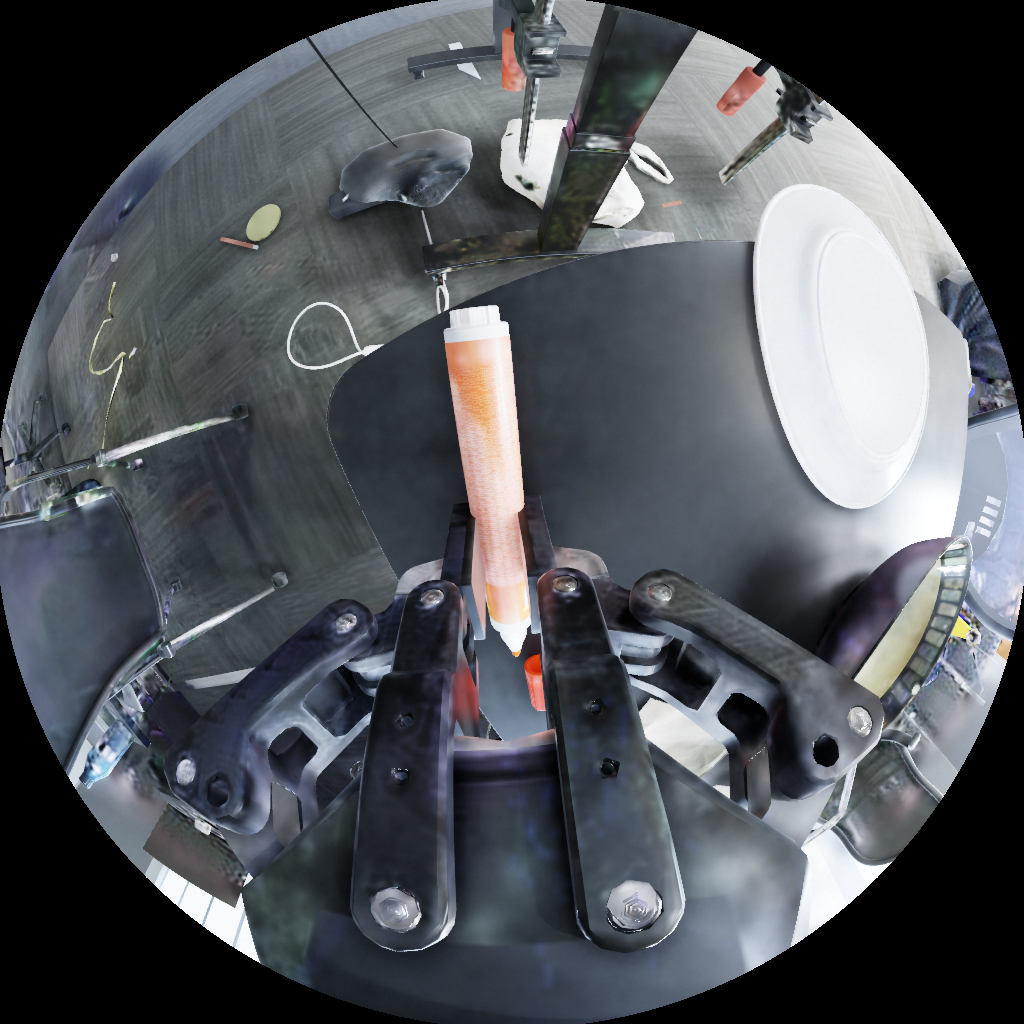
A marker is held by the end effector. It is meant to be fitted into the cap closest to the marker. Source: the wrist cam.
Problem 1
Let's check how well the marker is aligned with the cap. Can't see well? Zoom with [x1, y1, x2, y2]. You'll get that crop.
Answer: [440, 590, 570, 720]
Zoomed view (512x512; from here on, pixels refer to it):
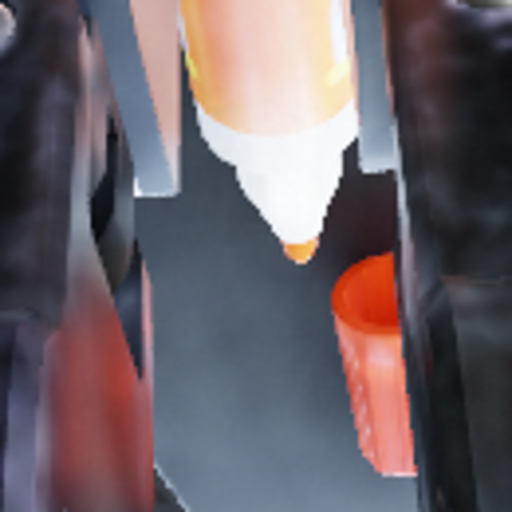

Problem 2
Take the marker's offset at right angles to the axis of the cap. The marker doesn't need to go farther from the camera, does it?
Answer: Yes, it does.

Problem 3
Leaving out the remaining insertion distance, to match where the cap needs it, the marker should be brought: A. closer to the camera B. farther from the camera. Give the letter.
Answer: B

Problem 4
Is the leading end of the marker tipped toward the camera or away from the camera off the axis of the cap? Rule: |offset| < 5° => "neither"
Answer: away

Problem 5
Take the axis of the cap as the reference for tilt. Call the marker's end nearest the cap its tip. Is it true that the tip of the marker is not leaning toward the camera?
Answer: Yes

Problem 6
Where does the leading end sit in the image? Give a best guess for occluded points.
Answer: [302, 260]

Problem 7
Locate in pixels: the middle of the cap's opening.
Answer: [393, 292]

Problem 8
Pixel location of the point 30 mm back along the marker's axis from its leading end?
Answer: [277, 78]

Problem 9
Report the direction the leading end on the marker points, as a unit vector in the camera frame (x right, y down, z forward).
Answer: [0.09, 0.85, 0.53]

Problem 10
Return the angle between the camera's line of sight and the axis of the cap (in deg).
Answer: 47°

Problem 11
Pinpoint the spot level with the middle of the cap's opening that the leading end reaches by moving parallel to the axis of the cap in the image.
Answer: [310, 321]

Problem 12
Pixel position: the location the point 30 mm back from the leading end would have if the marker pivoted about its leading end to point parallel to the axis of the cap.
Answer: [271, 30]

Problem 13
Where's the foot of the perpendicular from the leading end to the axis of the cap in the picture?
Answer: [388, 230]
